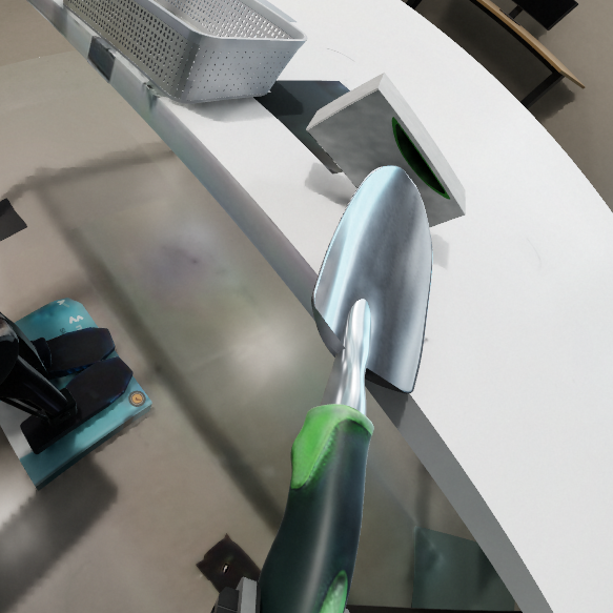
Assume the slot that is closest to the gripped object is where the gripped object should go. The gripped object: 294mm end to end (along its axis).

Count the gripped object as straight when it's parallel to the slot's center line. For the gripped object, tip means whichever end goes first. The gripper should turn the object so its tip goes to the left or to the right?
So the tip goes to the left.
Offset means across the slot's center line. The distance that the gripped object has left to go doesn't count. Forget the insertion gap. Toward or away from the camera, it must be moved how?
Toward the camera
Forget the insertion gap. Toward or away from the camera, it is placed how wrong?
Too far away from the camera
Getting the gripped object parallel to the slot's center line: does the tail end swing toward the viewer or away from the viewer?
toward
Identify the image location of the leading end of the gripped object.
(409, 177)
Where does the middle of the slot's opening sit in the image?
(416, 162)
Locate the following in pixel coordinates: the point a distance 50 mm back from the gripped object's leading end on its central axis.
(392, 231)
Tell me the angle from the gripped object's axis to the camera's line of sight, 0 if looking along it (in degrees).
38°
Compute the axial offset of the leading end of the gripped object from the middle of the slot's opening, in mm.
11.9 mm
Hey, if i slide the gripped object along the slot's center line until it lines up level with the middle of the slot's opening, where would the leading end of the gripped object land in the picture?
(410, 168)
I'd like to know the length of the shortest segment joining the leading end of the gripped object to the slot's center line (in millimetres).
5.8 mm
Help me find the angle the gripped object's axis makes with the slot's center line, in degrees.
9°
